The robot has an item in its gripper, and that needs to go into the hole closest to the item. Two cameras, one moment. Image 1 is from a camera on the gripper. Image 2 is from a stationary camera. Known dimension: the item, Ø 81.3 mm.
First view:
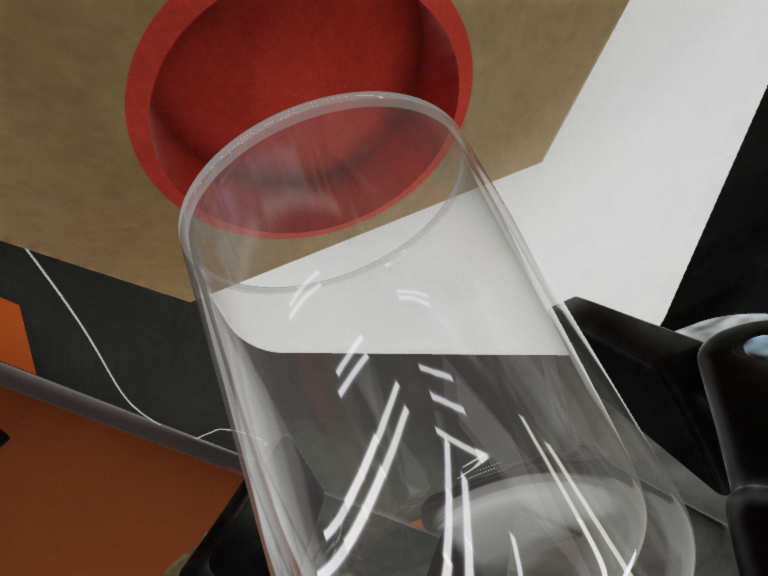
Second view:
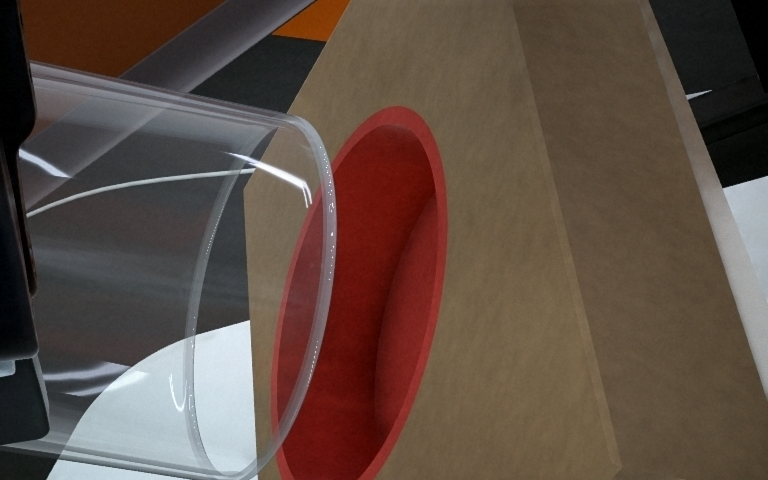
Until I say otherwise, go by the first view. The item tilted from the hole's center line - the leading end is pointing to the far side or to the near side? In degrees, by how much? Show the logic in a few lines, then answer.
If it were straight, the item would be seen about 59° from end-on
It's seen about 58° from end-on
Its back end leans 59 - 58 = 1° to the near side, so its leading end points to the far side
Answer: Far side, 1°

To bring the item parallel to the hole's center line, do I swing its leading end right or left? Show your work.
Leading end at (338, 220)
50 mm back along its center line: (408, 382)
If it were straight, that would be at (399, 386)
The difference has a component of 9.8 px right
At about 4.01 px/mm, that's 9.8 / 4.01 = 2.4 mm
Its back end leans asin(2.4 / 50) = 3° that way, so its leading end points left
Answer: Right

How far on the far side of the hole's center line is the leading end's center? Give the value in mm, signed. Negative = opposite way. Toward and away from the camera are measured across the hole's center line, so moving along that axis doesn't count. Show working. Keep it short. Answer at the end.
The first view: leading end at (338, 220), hole at (325, 151)
The second view: leading end at (258, 298), hole at (349, 307)
Let g be the gap along the axis, d the offset away from the first view's camera, and s the offset to the right in the first view
s ≈ -3.5 mm
In the first view it looks 18.7 mm out along the axis: 0.74 g + 0.67 d + 0.02 s = 18.7
In the second view it looks 2.3 mm across the axis (down is positive): 0.62 d + 0.78 s = 2.3
Solving: g = 18.0 mm, d = 8.1 mm
Answer: 8.1
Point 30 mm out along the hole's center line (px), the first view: (358, 238)
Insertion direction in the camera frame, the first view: [-0.35, -0.89, 0.30]
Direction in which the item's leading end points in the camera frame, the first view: [-0.39, -0.87, 0.30]
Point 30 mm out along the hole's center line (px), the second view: (220, 279)
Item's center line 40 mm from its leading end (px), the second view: (80, 266)
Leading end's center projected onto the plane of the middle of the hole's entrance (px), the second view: (333, 314)
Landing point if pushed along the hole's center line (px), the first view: (321, 173)

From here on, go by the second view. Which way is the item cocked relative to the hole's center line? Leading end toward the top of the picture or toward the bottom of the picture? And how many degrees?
Up, 2°

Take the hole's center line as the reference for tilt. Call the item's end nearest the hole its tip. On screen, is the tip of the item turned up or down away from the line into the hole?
up

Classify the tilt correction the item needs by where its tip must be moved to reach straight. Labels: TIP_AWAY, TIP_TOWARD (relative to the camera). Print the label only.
TIP_TOWARD
